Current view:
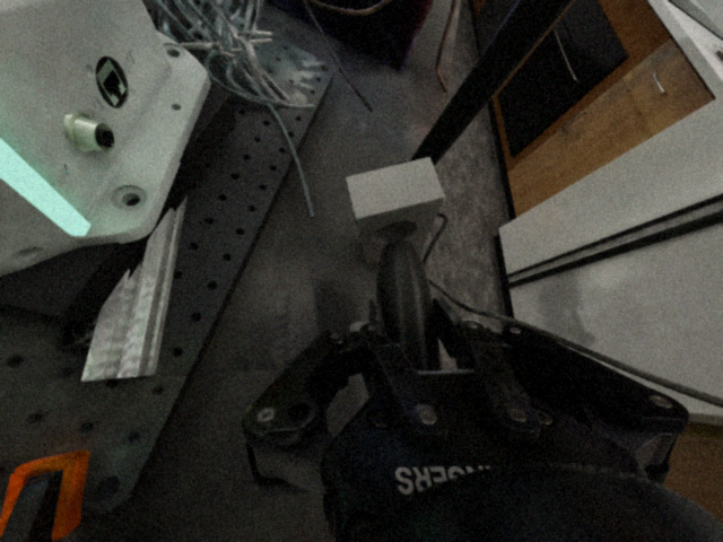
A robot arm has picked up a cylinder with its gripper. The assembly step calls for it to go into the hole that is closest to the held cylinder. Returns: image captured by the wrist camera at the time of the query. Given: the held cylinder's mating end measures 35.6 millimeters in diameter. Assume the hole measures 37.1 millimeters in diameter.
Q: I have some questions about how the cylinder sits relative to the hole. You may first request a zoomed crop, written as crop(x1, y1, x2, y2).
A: crop(310, 170, 540, 400)
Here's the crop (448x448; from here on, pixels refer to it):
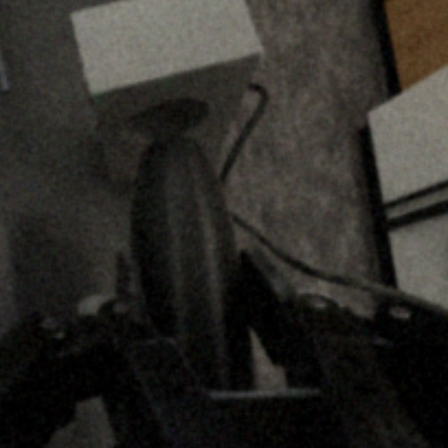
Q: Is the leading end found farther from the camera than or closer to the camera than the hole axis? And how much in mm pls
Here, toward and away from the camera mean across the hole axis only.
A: Unclear from this view: probably between 8.0 mm closer and 2.0 mm farther. A closer look or another angle would help.
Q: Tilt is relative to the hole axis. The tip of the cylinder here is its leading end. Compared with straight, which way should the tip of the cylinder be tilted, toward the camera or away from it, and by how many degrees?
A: Toward the camera, 6.4°
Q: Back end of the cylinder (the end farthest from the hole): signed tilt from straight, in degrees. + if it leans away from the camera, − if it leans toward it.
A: -6.4°
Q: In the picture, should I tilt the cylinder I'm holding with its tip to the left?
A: Yes
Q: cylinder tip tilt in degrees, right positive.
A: 9.1
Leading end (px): (172, 149)
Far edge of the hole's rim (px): (169, 138)
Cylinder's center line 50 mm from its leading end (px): (185, 275)
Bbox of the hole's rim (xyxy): [120, 98, 210, 143]
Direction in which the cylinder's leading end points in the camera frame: [-0.04, -0.93, 0.36]
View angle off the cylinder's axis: 64.1°
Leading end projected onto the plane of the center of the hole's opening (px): (164, 122)
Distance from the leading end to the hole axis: 0.0 mm
